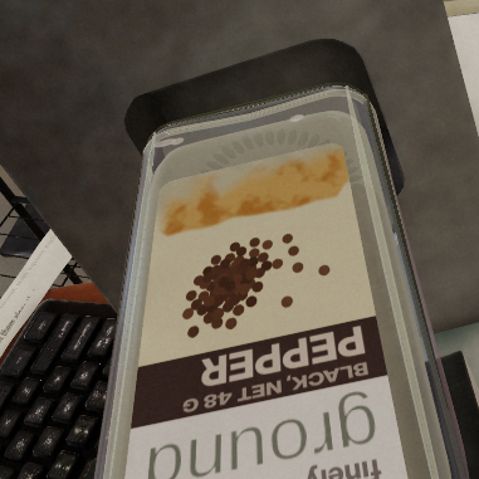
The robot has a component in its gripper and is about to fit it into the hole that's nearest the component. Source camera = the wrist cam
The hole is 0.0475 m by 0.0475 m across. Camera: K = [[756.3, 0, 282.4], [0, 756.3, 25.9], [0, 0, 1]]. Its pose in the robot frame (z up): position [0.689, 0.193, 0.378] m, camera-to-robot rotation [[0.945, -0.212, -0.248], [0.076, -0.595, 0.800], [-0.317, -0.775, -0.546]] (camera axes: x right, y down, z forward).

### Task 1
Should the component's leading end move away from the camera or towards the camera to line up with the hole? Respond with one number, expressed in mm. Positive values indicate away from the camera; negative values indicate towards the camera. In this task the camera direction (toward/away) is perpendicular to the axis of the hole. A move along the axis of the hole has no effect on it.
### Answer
-0.2
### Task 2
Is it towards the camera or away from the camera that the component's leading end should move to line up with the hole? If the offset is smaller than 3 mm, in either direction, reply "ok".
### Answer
ok
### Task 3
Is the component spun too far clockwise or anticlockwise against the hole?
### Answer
clockwise
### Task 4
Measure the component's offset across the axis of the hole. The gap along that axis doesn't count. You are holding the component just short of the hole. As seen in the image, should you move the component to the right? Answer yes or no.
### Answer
No
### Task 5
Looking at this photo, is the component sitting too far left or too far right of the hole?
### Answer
It's sitting too far right.
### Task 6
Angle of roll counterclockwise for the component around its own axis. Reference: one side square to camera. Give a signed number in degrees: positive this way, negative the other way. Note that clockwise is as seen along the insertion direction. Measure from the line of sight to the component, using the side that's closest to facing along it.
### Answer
11
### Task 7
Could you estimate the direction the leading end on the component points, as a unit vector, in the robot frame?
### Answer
[-0.16, 0.99, -0.06]
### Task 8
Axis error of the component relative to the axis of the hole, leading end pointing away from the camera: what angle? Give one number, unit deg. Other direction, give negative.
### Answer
3
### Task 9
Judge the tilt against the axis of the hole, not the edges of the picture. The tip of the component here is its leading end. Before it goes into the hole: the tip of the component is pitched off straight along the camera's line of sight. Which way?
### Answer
Away from the lens
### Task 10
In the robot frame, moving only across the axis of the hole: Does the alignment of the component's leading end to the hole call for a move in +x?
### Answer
no
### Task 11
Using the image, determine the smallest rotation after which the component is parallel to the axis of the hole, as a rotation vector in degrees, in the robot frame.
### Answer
[3, 0, 0]
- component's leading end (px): x=277, y=182
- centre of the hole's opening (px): x=270, y=154
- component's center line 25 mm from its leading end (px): x=285, y=287
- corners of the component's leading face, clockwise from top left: x=135, y=124, x=363, y=69, x=403, y=233, x=205, y=278
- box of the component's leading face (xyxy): [135, 69, 403, 278]
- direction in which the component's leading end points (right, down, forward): [-0.06, -0.51, 0.86]
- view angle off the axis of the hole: 44 deg
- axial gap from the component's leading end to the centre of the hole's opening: 7.6 mm
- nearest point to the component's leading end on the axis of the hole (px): x=273, y=182
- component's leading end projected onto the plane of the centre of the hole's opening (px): x=275, y=155
